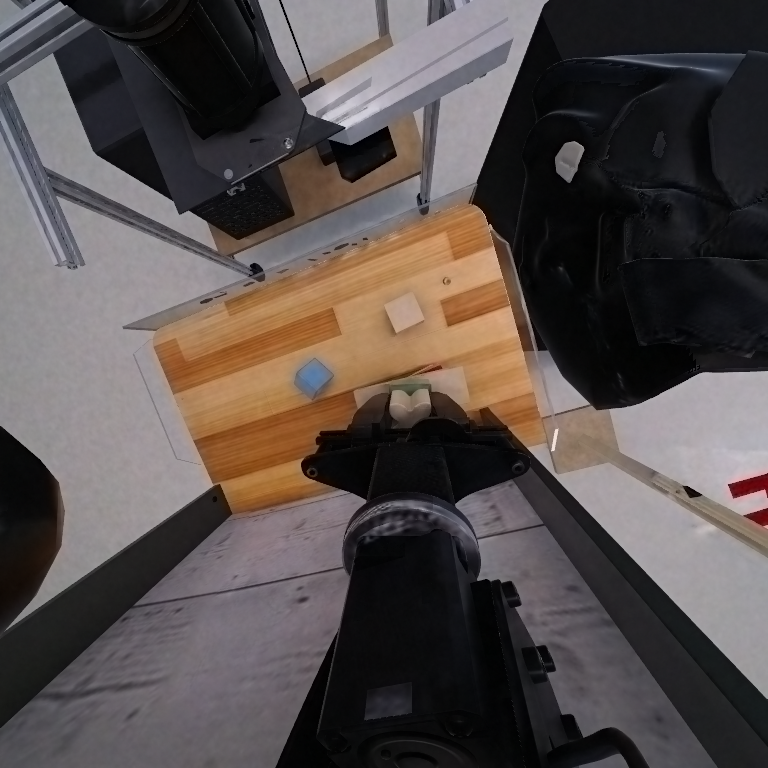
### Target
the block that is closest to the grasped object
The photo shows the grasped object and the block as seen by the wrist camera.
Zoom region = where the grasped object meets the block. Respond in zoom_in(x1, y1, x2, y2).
zoom_in(370, 350, 470, 450)
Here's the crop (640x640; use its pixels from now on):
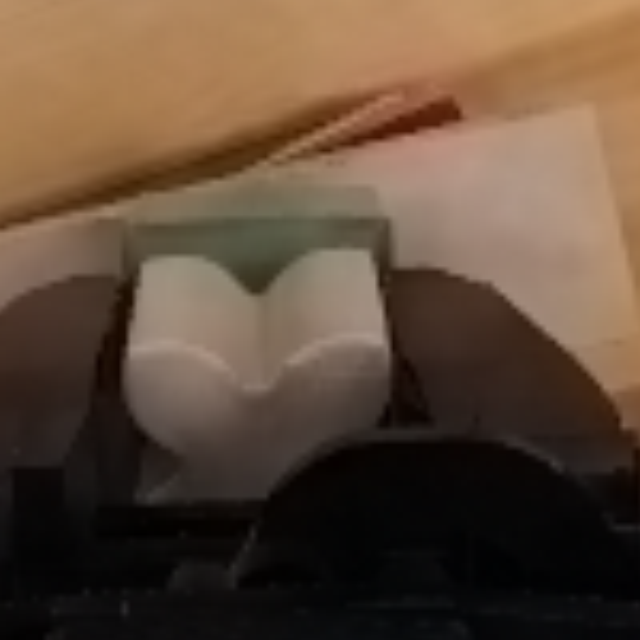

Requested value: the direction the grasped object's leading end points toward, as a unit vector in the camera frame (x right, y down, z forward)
[0.09, -0.31, 0.94]

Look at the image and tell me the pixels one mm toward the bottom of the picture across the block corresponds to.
9.1

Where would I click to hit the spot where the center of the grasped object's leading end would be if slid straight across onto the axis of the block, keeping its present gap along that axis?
x=261, y=357

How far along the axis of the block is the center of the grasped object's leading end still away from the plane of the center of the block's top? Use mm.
Unclear when looking along the axis: roughly 0 to 19 mm. A look from the side would settle it.

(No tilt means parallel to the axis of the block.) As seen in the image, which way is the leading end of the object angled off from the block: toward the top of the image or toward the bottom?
top

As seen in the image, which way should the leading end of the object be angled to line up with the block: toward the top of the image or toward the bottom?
bottom

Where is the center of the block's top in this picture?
x=261, y=352

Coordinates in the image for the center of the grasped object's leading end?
x=258, y=357

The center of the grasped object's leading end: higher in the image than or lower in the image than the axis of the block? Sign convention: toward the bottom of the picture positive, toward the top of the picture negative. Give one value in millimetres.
0

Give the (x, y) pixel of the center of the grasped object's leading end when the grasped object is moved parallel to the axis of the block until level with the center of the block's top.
x=259, y=352

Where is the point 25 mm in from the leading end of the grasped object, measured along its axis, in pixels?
x=259, y=464
